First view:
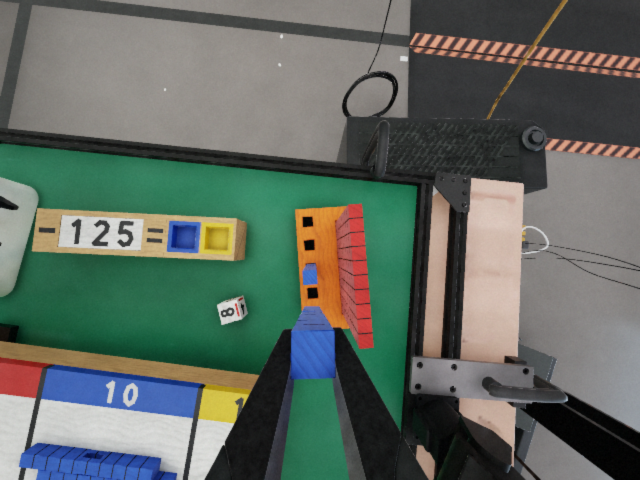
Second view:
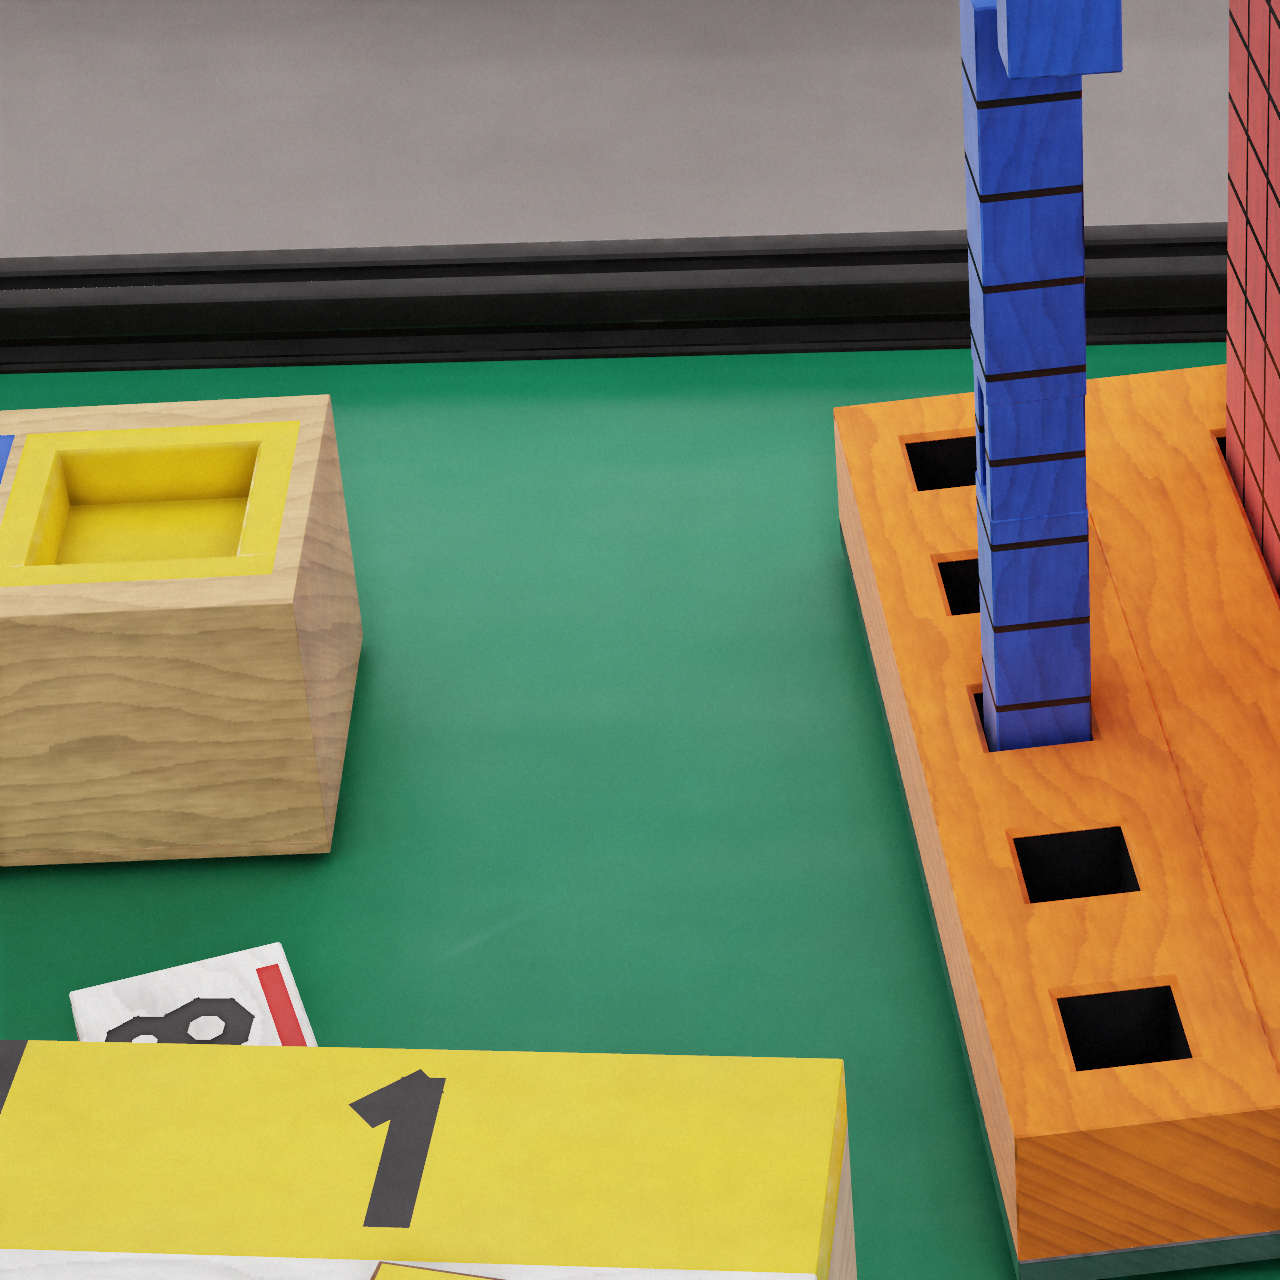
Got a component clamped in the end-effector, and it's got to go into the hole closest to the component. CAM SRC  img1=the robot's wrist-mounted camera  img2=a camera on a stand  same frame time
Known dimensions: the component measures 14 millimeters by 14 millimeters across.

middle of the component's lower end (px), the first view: (311, 314)
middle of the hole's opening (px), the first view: (312, 293)
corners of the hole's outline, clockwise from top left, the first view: (306, 288), (317, 287), (318, 298), (307, 299)
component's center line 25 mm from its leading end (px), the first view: (311, 316)
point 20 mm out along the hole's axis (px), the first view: (312, 295)
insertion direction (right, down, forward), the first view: [-0.03, 0.06, 1.00]
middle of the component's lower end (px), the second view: (1059, 60)
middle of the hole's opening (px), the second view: (1076, 859)
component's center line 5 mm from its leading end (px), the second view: (1058, 21)
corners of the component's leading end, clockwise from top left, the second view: (997, 49), (1109, 41), (1123, 72), (1008, 80)
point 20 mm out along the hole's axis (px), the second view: (1074, 744)
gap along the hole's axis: 122.8 mm
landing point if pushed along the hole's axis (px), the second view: (1074, 847)
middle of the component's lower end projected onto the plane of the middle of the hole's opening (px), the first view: (312, 291)
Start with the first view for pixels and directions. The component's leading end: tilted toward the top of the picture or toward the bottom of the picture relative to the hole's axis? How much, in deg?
10 degrees down
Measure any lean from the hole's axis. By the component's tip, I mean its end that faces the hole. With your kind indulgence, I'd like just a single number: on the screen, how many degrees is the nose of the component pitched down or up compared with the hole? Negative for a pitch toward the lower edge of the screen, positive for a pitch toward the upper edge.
-10°
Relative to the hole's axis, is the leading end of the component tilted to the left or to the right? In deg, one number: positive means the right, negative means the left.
-1
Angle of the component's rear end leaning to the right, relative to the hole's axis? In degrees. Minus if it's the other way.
1
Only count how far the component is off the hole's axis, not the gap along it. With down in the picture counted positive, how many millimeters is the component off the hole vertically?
-2.8 mm
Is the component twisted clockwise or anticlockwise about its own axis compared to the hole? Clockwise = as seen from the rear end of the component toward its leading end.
clockwise
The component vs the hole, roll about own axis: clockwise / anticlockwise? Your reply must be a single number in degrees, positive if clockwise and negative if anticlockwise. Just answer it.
4
